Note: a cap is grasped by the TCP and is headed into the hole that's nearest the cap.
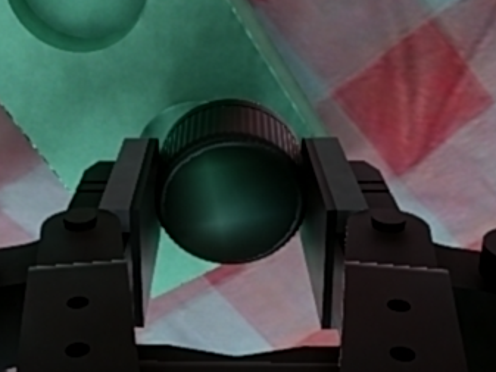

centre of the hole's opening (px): (200, 162)
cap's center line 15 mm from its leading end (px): (230, 199)
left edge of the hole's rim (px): (134, 158)
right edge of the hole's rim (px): (267, 167)
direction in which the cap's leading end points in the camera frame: [0.05, -0.45, 0.89]
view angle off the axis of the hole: 26.9°
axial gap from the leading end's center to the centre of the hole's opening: 13.2 mm
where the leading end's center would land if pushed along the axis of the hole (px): (230, 136)
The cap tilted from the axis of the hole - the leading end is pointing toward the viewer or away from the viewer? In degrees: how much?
toward, 0.7°
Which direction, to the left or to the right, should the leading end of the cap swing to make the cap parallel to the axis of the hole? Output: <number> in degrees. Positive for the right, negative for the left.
1.4
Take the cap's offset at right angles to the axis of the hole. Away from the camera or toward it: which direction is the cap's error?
Toward the camera.
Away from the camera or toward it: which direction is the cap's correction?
Away from the camera.
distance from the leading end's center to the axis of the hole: 9.5 mm
